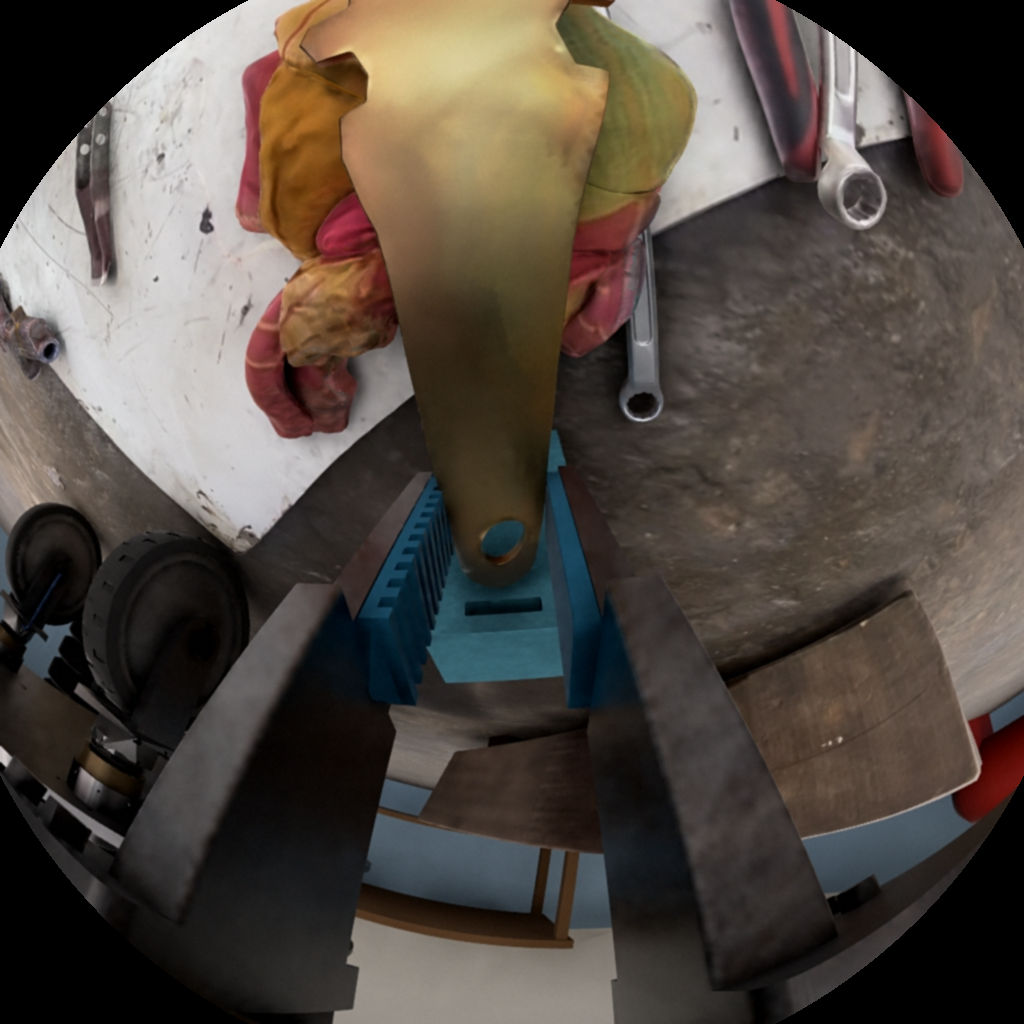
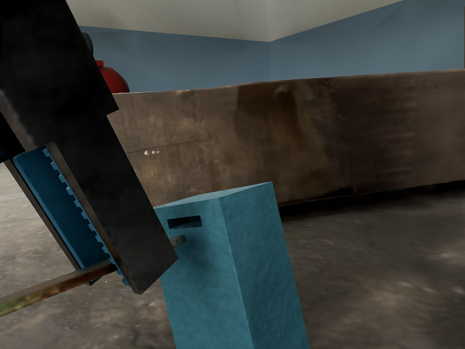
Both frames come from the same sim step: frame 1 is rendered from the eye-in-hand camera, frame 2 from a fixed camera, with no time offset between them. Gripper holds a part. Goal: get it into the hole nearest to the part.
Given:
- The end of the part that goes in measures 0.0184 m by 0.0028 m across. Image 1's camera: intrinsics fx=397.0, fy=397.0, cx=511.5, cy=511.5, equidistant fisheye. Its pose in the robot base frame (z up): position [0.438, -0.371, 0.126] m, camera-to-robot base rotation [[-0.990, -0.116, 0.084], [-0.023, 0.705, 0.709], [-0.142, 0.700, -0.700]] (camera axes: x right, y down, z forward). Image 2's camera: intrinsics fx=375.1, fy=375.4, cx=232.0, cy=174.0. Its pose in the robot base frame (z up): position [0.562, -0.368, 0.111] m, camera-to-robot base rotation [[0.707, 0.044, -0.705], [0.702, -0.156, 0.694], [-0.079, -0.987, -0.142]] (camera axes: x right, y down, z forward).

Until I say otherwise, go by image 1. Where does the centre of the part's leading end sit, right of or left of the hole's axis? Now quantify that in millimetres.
0.0 mm
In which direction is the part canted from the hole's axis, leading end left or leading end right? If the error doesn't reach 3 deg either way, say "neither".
neither
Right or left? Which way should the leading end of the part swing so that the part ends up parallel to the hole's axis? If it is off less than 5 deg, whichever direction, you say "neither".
neither
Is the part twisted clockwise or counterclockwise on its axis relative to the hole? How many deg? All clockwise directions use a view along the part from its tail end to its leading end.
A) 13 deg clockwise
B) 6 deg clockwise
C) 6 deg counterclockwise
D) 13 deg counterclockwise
C
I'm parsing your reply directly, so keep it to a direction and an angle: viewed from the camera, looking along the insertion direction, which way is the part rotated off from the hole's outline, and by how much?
counterclockwise 6°
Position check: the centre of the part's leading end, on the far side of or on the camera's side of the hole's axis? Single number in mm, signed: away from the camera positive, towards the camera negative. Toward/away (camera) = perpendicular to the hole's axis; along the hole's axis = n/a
5.3
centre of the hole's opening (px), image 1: (503, 606)
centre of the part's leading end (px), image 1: (500, 584)
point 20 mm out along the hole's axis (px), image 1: (496, 558)
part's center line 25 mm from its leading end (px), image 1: (493, 516)
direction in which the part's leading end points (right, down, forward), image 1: [0.04, 0.71, 0.70]
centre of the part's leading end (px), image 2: (182, 237)
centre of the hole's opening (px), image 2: (183, 222)
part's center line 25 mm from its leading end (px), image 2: (126, 259)
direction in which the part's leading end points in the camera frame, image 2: [0.66, -0.16, 0.74]
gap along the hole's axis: 2.6 mm
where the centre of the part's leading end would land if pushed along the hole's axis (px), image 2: (187, 235)
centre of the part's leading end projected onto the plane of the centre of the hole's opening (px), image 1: (500, 589)
